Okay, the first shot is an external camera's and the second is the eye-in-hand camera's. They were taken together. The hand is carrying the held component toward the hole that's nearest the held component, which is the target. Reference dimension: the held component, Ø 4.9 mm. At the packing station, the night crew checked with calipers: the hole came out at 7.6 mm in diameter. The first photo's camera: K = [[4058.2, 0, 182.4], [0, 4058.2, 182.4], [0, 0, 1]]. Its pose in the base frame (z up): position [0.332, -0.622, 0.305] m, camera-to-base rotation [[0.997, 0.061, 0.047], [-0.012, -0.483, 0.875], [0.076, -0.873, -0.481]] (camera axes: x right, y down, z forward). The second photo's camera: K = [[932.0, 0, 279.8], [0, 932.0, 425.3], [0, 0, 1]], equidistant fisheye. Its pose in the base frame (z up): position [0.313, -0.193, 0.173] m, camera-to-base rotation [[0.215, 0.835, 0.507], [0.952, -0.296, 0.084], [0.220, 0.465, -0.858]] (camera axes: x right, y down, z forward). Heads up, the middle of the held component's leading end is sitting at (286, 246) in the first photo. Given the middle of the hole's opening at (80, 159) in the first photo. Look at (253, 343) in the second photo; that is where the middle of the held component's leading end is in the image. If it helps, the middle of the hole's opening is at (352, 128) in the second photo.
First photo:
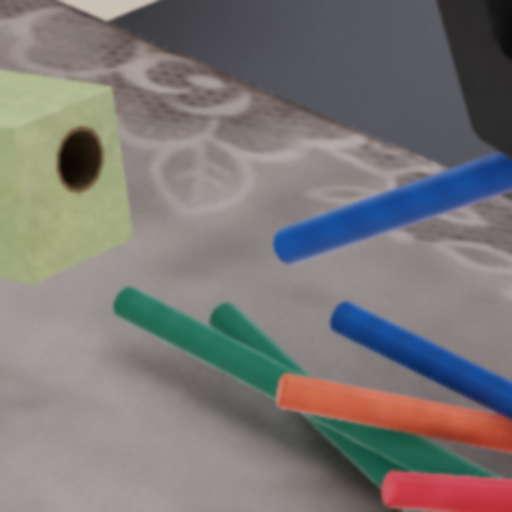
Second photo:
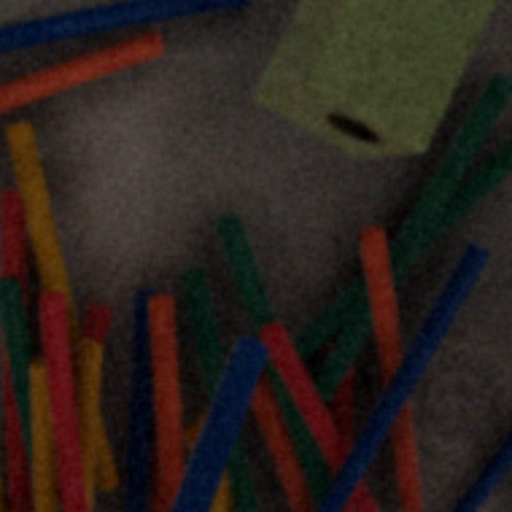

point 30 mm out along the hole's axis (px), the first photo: (250, 187)
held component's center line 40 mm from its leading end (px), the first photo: (489, 177)
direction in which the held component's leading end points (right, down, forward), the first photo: [-0.57, 0.22, 0.79]
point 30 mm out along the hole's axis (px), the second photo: (256, 331)
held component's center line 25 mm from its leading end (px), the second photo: (191, 506)
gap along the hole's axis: 31 mm
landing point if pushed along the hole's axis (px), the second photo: (347, 145)
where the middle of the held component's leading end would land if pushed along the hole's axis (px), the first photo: (108, 214)
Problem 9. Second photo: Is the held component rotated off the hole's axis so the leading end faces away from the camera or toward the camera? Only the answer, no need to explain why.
away
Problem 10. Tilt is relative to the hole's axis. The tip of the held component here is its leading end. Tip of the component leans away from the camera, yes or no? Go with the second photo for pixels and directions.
Yes
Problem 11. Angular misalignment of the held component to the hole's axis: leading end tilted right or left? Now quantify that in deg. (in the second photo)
left, 4°
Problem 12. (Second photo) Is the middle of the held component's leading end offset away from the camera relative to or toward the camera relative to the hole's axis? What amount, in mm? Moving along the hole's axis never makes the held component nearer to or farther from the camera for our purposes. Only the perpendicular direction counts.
away, 9 mm
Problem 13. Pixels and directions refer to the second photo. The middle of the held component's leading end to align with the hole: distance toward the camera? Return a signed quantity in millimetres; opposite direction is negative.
9
